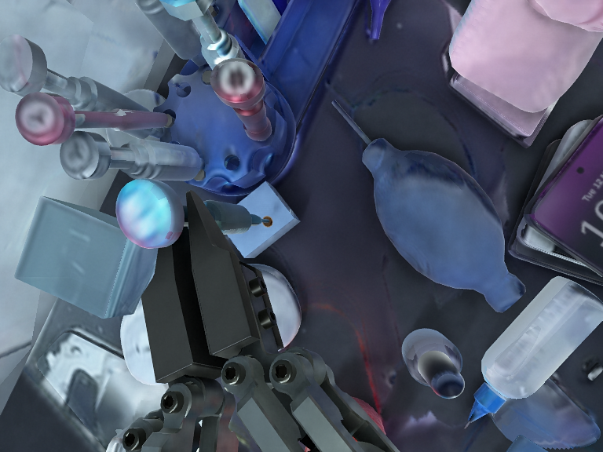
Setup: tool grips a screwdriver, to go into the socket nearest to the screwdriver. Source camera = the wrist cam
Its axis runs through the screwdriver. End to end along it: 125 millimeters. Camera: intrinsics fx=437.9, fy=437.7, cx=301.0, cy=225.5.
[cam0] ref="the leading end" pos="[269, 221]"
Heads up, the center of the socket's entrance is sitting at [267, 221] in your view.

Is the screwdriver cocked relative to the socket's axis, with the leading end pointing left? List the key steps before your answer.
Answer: Leading end at [269, 221]
50 mm back along its center line: [235, 219]
If it were straight, that would be at [245, 212]
The difference has a component of 10.0 px left
At about 2.23 px/mm, that's 10.0 / 2.23 = 4.5 mm
Its back end leans asin(4.5 / 50) = 5° that way, so its leading end points right
Final answer: no
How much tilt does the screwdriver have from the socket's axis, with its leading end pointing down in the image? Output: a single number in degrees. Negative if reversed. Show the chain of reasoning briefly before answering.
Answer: Leading end at [269, 221]
50 mm back along its center line: [235, 219]
If it were straight, that would be at [245, 212]
The difference has a component of 6.5 px down in the image
At about 2.28 px/mm, that's 6.5 / 2.28 = 2.9 mm
Its back end leans asin(2.9 / 50) = 3° that way, so its leading end points up in the image
Final answer: -3
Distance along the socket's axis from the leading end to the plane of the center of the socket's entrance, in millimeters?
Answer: Can't tell exactly from nearly end-on: roughly 0 to 9 mm. A side view would settle it.
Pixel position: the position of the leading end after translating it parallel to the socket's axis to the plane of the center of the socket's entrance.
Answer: [271, 221]
